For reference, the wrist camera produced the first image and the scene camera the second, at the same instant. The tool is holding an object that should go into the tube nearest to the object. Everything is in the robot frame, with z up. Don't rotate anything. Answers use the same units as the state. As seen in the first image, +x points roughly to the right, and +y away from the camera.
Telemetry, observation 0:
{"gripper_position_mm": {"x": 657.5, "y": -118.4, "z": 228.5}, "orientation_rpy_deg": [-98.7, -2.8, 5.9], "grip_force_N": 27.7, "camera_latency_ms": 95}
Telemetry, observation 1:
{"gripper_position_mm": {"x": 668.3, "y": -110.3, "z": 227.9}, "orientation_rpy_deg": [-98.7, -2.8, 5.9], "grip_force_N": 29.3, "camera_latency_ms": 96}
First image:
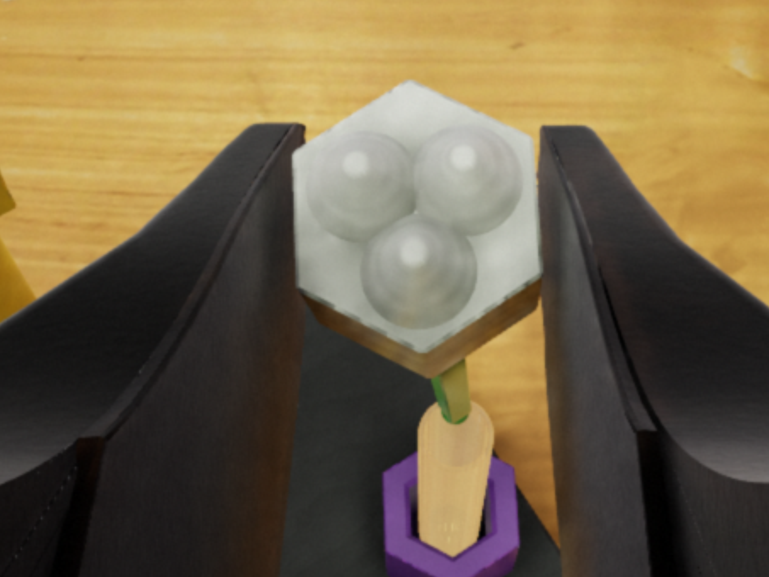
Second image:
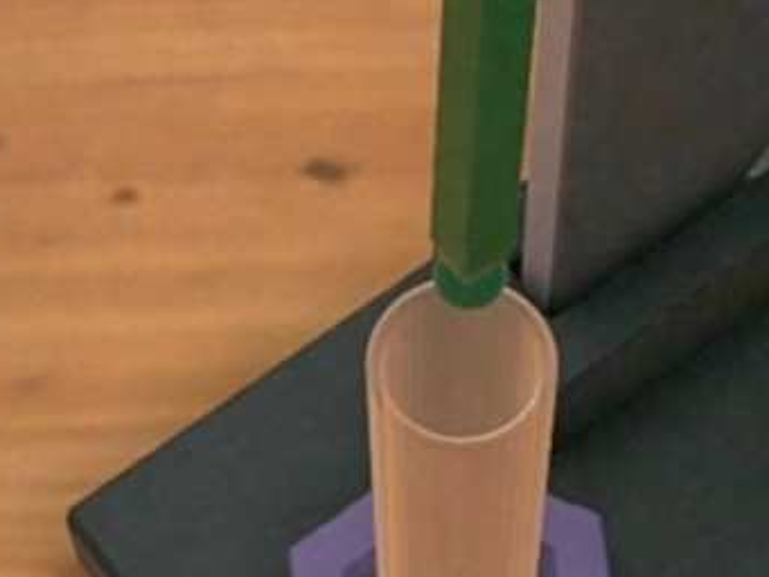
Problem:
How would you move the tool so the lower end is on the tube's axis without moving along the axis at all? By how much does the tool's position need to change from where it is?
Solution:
{"x": 0.3, "y": -0.4, "z": 0.0}

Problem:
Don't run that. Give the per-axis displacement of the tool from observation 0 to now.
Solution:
{"x": 10.8, "y": 8.1, "z": -0.6}
